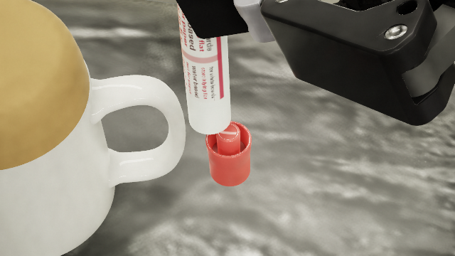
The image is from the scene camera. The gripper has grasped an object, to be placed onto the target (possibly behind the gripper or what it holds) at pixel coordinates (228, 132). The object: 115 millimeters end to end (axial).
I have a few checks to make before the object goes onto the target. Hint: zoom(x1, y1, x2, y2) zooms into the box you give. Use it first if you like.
zoom(150, 60, 250, 160)
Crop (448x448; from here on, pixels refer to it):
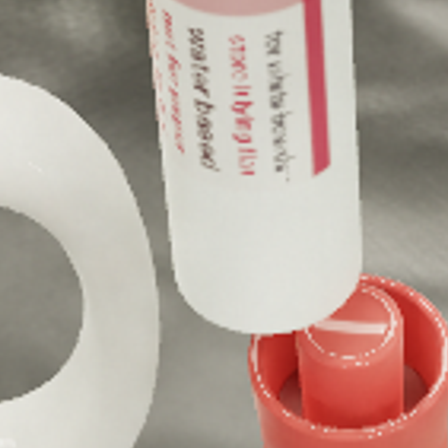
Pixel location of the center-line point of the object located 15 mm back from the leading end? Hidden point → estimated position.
(259, 152)
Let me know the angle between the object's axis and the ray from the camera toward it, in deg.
42
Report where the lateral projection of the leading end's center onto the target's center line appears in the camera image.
(348, 314)
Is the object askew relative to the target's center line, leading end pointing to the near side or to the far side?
near side
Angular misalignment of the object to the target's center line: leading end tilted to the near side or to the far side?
near side
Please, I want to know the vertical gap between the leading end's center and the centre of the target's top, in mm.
1.3
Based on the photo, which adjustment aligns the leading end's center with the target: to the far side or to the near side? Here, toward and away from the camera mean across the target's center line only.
near side
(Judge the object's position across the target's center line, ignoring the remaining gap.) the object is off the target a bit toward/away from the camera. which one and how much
away, 5.7 mm
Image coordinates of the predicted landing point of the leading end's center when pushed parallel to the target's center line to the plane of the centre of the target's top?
(269, 276)
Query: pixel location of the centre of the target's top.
(349, 322)
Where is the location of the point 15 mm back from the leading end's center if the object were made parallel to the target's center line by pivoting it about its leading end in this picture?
(260, 164)
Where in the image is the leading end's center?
(268, 268)
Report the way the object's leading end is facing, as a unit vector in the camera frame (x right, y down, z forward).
[0.04, 0.67, 0.74]
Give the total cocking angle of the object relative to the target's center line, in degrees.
5
